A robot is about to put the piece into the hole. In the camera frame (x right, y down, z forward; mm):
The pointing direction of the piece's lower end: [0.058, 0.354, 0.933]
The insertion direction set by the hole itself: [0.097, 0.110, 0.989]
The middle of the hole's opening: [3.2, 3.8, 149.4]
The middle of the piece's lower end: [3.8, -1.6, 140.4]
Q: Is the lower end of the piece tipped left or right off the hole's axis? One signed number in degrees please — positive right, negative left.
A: -2

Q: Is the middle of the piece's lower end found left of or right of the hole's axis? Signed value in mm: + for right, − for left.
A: +2

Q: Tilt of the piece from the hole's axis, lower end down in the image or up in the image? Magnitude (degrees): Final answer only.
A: Down, 14°

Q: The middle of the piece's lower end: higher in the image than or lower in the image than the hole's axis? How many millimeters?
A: Higher, 4 mm
